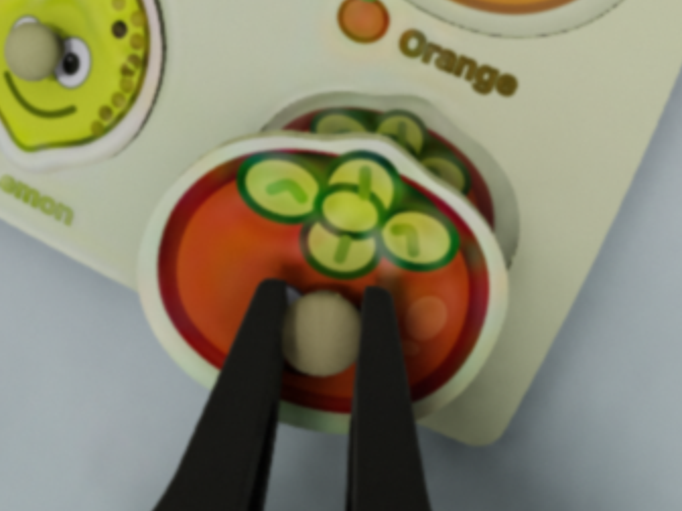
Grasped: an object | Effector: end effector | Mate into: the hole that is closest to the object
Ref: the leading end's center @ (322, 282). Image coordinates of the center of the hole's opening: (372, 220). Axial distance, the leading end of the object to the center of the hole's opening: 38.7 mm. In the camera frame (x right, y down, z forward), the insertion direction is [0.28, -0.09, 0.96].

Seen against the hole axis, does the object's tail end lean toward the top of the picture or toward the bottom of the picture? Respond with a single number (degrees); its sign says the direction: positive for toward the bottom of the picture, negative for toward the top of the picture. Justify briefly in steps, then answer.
Leading end at (322, 282)
10 mm back along its center line: (317, 311)
If it were straight, that would be at (304, 307)
The difference has a component of 2.8 px toward the bottom of the picture
At about 6.65 px/mm, that's 2.8 / 6.65 = 0.4 mm
Its tail end leans asin(0.4 / 10) = 2° that way, so its leading end points toward the top of the picture
Answer: 2
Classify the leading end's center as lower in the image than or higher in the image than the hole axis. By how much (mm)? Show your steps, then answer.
Leading end at (322, 282), hole at (372, 220)
Gap along the axis ≈ 38.7 mm
Pushed straight in, it lands at (372, 209)
Its miss has a component of 10.6 px toward the top of the picture
Scale that way ≈ 5.07 px/mm
Offset = 10.6 / 5.07 = 2.1 mm
Answer: higher, 2.1 mm
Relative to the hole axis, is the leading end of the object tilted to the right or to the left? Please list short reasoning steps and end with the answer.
Leading end at (322, 282)
10 mm back along its center line: (317, 311)
If it were straight, that would be at (304, 307)
The difference has a component of 12.8 px to the right
At about 7.14 px/mm, that's 12.8 / 7.14 = 1.8 mm
Its tail end leans asin(1.8 / 10) = 10° that way, so its leading end points to the left
Answer: left
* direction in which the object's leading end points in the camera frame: [0.10, -0.14, 0.99]
